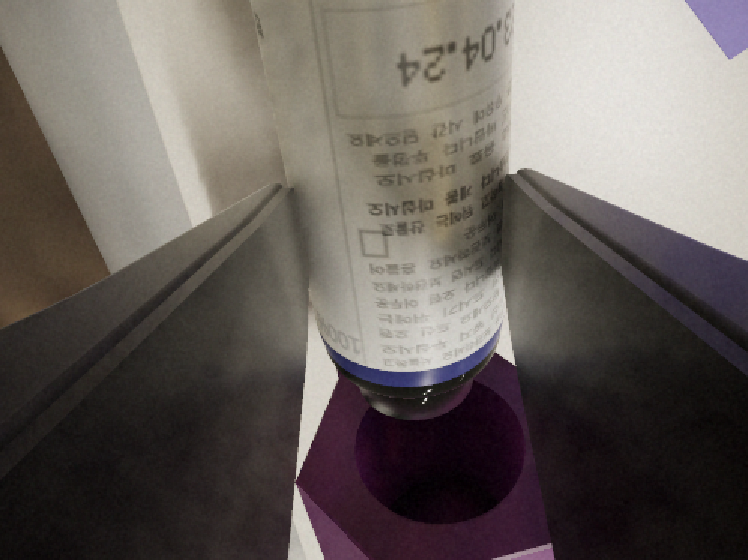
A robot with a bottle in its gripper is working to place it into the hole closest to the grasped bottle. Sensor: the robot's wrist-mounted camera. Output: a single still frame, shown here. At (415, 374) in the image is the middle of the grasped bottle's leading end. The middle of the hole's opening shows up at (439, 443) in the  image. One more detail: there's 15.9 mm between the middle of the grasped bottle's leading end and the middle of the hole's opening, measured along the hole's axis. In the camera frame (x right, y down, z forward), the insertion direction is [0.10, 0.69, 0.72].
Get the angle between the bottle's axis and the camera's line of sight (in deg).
42°

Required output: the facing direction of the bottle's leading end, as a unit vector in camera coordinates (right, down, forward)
[0.09, 0.76, 0.65]

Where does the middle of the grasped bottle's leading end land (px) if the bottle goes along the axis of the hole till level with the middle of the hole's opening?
(422, 435)

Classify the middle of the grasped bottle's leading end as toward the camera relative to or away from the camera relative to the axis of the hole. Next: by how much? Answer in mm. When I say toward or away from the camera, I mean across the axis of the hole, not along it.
Away, 1.6 mm

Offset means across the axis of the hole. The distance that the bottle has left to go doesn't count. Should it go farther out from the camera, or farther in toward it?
Farther in toward the camera, 1.6 mm.

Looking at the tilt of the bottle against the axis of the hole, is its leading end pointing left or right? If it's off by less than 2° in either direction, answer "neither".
neither

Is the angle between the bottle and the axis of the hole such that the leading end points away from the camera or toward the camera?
Toward
